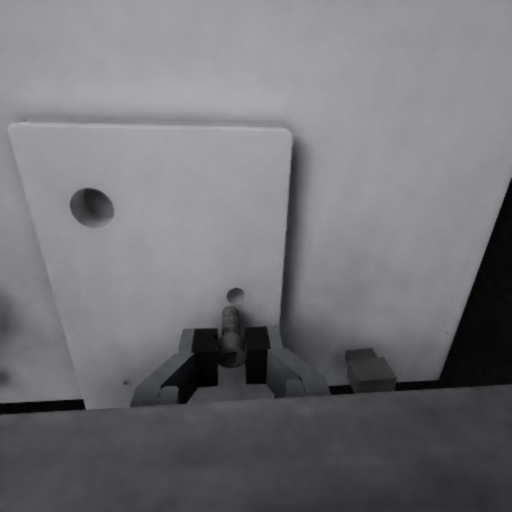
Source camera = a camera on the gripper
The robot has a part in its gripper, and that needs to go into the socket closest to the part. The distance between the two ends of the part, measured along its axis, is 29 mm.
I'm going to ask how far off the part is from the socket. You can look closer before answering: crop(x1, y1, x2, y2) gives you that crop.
crop(190, 270, 300, 380)
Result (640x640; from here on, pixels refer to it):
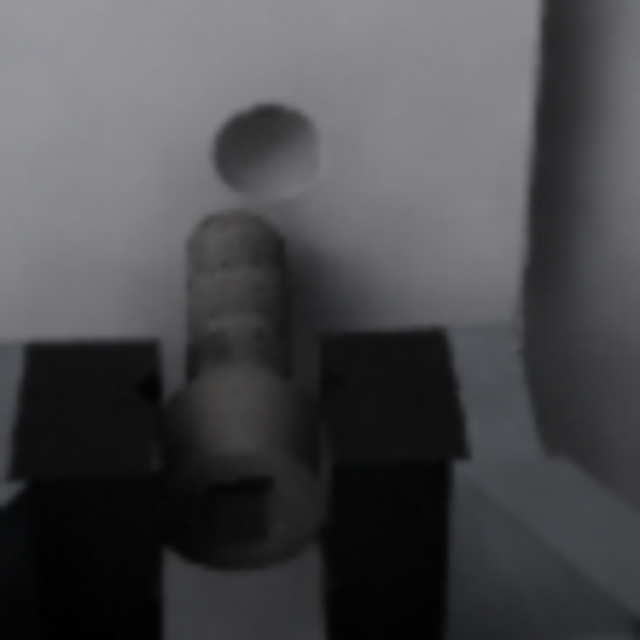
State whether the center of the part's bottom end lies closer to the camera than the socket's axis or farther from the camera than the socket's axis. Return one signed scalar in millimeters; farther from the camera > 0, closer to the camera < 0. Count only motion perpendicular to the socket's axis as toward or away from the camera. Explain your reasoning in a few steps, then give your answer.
Leading end at (236, 245), socket at (268, 154)
Gap along the axis ≈ 1.8 mm
Pushed straight in, it lands at (236, 232)
Its miss has a component of 76.6 px farther from the camera
Scale that way ≈ 10.09 px/mm
Offset = 76.6 / 10.09 = 7.6 mm
Final answer: 7.6
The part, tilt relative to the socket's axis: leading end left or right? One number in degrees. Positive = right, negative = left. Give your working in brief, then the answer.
Leading end at (236, 245)
20 mm back along its center line: (239, 424)
If it were straight, that would be at (241, 402)
The difference has a component of 3.3 px left
At about 13.56 px/mm, that's 3.3 / 13.56 = 0.2 mm
Its rear end leans asin(0.2 / 20) = 1° that way, so its leading end points right
Final answer: 1
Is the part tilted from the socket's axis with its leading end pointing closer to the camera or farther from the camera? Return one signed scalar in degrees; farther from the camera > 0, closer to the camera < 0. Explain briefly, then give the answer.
Leading end at (236, 245)
20 mm back along its center line: (239, 424)
If it were straight, that would be at (241, 402)
The difference has a component of 22.4 px farther from the camera
At about 10.71 px/mm, that's 22.4 / 10.71 = 2.1 mm
Its rear end leans asin(2.1 / 20) = 6° that way, so its leading end points closer to the camera
Final answer: -6
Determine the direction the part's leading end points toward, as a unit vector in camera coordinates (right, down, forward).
[-0.08, -0.52, 0.85]
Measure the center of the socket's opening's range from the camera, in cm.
15.6 cm
